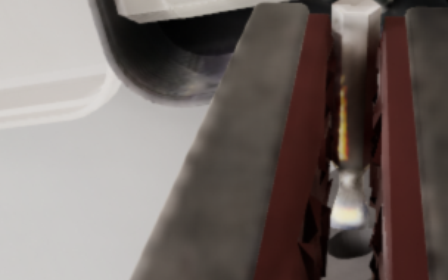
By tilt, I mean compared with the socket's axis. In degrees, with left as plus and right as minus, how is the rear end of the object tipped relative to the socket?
-10°

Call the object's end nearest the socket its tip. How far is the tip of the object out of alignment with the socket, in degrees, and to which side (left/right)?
10 degrees, left

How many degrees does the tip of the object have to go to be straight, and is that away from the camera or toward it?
14°, toward the camera

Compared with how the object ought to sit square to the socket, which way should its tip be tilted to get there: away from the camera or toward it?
Toward it
